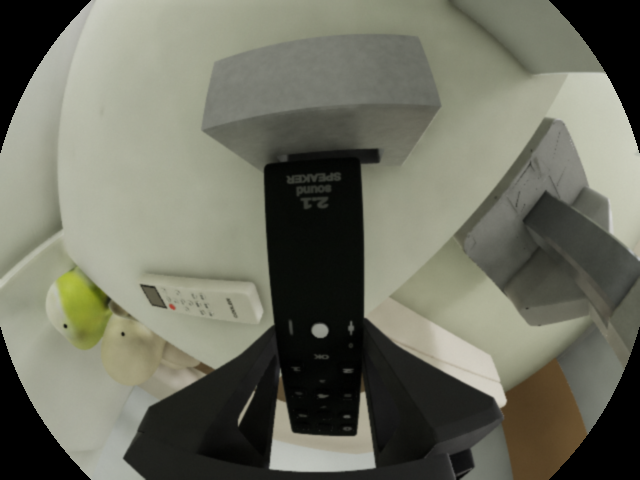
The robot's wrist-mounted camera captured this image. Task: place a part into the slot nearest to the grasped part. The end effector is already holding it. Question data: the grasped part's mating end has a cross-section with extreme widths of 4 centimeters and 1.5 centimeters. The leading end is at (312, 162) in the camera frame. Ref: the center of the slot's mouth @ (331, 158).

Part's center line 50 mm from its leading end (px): (317, 277)
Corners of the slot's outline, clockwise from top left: (275, 156), (385, 148), (379, 163), (287, 169)
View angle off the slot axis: 70°
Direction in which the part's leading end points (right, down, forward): [-0.04, -0.99, -0.10]
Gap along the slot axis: 1.5 mm
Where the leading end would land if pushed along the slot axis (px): (312, 159)
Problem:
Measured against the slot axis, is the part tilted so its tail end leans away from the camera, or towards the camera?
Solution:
Away
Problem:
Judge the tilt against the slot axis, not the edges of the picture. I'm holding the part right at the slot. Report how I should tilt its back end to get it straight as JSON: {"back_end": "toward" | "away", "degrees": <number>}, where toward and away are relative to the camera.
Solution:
{"back_end": "toward", "degrees": 5}
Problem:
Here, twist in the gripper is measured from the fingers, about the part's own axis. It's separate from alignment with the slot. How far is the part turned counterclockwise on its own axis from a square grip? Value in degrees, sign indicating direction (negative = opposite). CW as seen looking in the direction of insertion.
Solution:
6
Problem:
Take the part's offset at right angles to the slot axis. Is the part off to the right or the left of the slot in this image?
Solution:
The left
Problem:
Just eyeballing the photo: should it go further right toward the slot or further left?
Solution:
It should go further right.
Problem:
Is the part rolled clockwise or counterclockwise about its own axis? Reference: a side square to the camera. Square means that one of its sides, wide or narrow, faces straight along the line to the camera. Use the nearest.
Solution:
Counterclockwise
